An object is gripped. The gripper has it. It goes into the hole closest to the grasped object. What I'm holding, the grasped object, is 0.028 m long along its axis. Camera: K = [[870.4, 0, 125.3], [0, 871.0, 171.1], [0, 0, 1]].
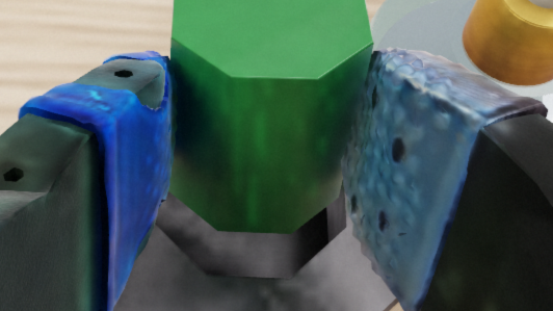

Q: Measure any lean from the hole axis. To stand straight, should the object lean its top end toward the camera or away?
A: toward
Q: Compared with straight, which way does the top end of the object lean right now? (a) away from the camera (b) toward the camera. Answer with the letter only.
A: a
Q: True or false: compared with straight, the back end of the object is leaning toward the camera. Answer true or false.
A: false
